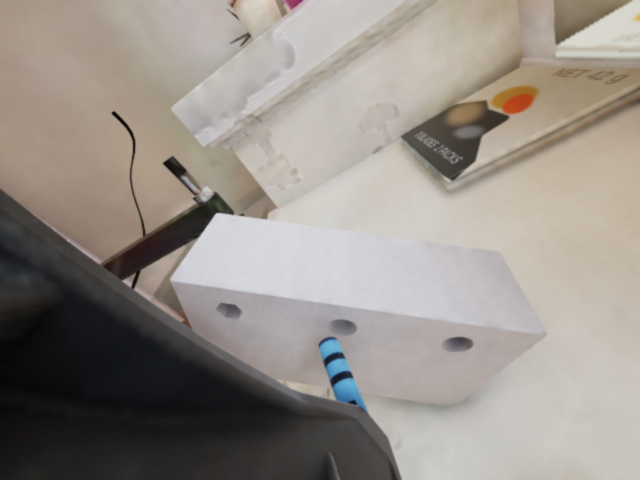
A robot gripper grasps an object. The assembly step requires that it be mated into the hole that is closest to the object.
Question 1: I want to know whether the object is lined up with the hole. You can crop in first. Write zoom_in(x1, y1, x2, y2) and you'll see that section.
zoom_in(240, 290, 370, 420)
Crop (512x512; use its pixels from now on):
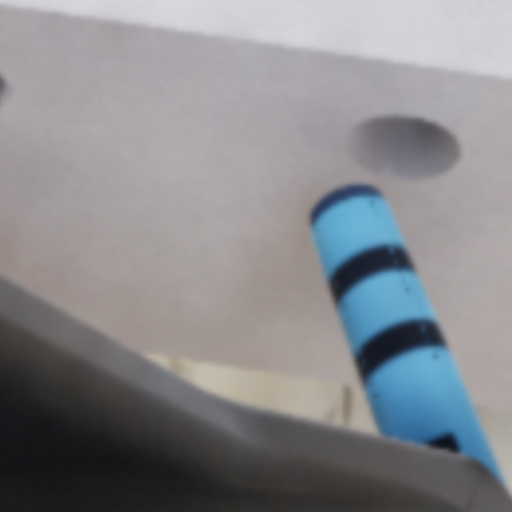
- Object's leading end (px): (344, 206)
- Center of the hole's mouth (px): (402, 148)
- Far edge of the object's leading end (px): (344, 228)
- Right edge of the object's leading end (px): (380, 196)
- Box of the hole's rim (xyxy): [344, 115, 461, 179]
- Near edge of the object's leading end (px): (344, 183)
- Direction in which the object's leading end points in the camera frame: [-0.30, -0.55, 0.78]
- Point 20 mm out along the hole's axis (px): (390, 361)
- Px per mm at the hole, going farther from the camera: 5.4

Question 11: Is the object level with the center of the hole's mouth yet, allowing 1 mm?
No
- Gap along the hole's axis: 6 mm
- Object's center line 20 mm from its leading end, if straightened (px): (322, 438)
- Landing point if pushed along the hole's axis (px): (350, 147)

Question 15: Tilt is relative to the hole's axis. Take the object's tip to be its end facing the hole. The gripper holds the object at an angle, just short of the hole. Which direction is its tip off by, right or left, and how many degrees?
Left, 24 degrees

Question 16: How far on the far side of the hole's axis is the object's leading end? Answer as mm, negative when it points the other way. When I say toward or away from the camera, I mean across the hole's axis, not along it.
1

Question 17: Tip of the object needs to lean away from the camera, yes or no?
No

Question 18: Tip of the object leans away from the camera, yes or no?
Yes
